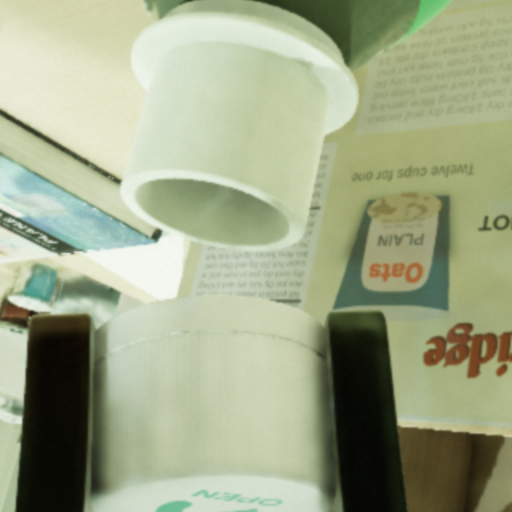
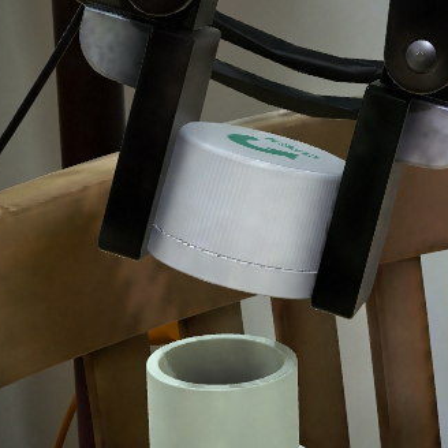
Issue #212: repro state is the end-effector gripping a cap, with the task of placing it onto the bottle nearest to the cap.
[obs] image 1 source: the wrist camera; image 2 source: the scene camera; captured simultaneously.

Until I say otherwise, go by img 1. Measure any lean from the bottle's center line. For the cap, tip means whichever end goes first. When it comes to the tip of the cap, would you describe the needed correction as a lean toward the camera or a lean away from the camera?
Toward
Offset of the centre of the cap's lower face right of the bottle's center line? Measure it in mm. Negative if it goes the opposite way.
3.8
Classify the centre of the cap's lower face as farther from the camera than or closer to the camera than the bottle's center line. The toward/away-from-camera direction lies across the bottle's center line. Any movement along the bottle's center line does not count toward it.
farther
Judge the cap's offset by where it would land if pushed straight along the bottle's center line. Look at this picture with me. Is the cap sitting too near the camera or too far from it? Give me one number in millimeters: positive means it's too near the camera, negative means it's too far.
-1.8 mm
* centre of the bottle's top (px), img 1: (211, 214)
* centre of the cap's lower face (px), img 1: (209, 347)
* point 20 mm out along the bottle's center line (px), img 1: (176, 359)
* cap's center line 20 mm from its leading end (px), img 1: (213, 504)
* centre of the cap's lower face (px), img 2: (236, 268)
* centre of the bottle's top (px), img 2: (221, 360)
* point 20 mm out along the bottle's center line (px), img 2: (218, 246)
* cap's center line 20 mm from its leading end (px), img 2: (266, 151)
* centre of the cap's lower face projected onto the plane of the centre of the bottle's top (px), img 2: (239, 366)
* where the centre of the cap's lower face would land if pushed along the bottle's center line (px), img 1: (238, 225)
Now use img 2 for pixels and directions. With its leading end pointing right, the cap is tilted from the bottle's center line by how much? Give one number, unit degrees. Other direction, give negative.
-16
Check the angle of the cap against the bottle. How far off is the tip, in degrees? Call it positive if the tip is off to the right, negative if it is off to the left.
-16°
